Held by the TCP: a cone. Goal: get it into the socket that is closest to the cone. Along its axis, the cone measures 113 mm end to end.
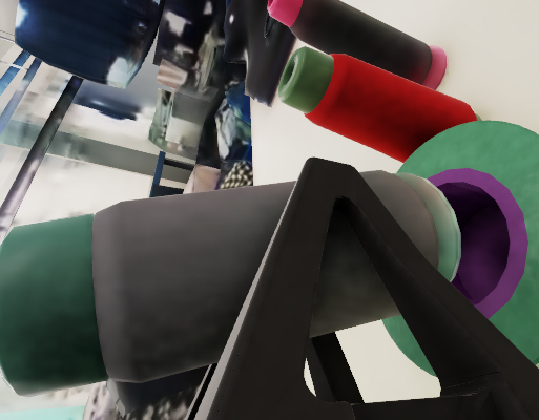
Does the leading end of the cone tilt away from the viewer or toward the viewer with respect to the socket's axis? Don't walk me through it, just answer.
Away
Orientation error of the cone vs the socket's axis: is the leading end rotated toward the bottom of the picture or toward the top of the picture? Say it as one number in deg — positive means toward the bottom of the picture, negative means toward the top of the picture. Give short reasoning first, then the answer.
Leading end at [405, 235]
50 mm back along its center line: [284, 254]
If it were straight, that would be at [284, 210]
The difference has a component of 42.7 px toward the bottom of the picture
At about 3.24 px/mm, that's 42.7 / 3.24 = 13.2 mm
Its back end leans asin(13.2 / 50) = 15° that way, so its leading end points toward the top of the picture
Final answer: -15
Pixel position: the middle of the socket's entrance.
[444, 243]
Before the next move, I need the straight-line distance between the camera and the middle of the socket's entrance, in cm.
14.8 cm
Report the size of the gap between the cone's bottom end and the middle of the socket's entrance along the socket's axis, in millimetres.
20.9 mm
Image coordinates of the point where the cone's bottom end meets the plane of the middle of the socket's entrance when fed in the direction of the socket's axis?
[444, 244]
